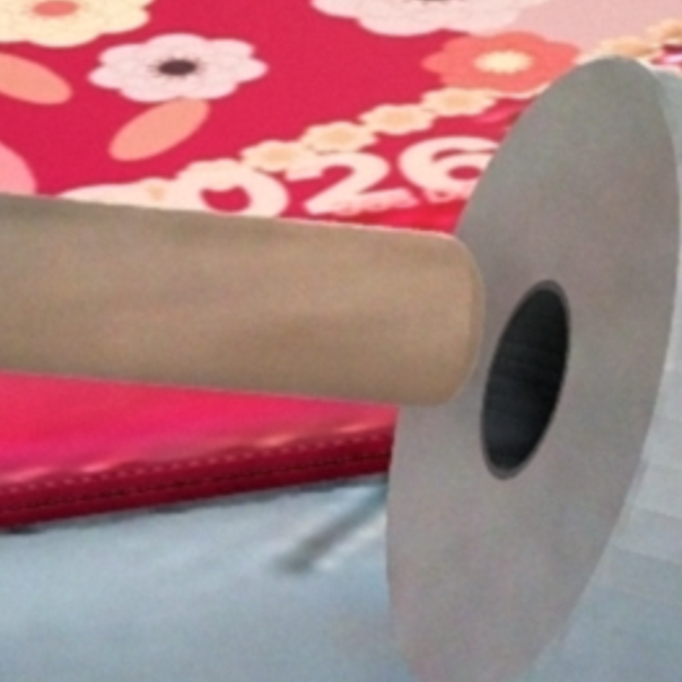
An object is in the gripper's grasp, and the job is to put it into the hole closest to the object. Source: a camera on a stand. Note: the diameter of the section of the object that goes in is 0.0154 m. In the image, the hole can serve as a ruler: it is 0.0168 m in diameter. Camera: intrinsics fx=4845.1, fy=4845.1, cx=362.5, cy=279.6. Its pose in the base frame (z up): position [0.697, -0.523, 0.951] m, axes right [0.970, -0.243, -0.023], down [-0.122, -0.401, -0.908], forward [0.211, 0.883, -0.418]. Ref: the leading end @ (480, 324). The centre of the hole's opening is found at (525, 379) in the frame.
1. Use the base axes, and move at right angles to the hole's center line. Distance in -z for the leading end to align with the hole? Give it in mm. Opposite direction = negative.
+5.1
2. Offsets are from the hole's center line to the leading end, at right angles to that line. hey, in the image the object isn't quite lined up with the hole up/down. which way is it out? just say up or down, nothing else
up
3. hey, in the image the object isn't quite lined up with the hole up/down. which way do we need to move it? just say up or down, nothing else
down
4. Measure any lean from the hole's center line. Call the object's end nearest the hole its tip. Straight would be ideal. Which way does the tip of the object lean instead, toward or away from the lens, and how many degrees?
Toward the lens, 8.1°
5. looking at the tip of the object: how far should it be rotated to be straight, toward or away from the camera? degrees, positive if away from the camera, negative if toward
+8.1°
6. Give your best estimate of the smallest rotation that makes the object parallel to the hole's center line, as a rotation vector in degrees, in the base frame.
[2, 12, 4]
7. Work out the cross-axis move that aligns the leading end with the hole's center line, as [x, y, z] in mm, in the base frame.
[-2.0, 4.5, -5.1]
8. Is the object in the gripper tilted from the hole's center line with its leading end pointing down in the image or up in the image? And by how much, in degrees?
up, 9.6°
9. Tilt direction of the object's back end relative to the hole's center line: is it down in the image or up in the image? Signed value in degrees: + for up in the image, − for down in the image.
-9.6
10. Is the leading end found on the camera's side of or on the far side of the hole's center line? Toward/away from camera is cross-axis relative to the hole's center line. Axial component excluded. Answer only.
camera's side
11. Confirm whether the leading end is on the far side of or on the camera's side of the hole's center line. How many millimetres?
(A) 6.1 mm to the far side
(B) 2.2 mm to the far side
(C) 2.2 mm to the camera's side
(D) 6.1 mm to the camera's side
D
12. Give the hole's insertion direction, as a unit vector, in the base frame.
[0.92, -0.02, -0.38]
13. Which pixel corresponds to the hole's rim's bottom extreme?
(500, 471)
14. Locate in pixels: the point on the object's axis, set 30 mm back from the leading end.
(143, 294)
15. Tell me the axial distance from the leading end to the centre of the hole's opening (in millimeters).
7.9 mm
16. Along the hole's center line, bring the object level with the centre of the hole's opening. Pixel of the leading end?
(560, 346)
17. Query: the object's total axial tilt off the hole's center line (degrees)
12.5°
